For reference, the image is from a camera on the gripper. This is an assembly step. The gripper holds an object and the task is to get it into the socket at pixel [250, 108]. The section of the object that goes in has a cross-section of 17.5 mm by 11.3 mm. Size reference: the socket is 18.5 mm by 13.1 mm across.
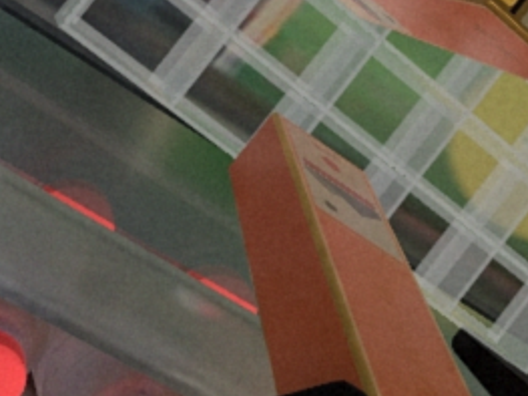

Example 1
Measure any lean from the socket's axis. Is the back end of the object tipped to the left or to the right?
left

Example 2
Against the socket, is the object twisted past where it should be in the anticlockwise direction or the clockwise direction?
anticlockwise

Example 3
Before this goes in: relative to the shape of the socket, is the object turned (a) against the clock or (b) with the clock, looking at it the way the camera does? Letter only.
a

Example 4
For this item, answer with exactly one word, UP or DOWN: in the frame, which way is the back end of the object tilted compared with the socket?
DOWN

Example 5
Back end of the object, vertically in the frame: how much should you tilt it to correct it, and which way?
10°, up

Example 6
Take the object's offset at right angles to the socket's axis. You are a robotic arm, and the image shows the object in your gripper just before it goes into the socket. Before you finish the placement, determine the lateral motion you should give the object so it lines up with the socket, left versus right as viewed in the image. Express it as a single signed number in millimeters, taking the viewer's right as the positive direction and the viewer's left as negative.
-4.3 mm

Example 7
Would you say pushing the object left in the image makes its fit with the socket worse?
No

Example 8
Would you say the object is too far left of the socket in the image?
No

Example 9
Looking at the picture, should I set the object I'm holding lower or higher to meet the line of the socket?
higher

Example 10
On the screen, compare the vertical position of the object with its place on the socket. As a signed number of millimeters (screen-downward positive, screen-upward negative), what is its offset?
+7.2 mm
